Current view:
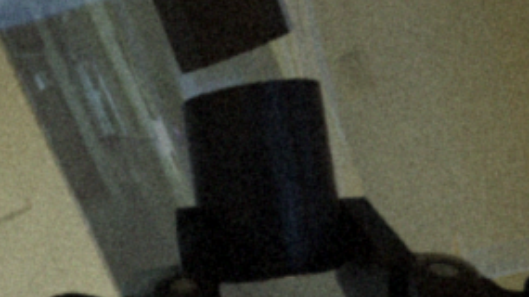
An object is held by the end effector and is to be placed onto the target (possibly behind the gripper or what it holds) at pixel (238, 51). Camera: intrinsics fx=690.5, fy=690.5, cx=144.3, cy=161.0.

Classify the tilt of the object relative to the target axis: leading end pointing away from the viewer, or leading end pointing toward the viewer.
away

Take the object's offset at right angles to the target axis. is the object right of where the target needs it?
no

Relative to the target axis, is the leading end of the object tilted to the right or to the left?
right

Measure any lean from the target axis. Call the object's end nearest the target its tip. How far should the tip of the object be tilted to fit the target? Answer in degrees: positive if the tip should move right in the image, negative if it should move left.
-12°

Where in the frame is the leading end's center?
(249,95)

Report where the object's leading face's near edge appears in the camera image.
(249,83)

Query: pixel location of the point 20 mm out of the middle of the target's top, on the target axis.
(267,128)

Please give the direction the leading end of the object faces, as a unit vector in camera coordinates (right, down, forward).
[-0.14, -0.99, 0.08]

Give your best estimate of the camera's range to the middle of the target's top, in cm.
16.9 cm

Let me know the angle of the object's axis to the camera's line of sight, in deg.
81°

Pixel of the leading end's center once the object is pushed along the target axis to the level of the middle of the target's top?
(232,52)

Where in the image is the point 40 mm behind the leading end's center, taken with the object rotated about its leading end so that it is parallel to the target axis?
(304,240)
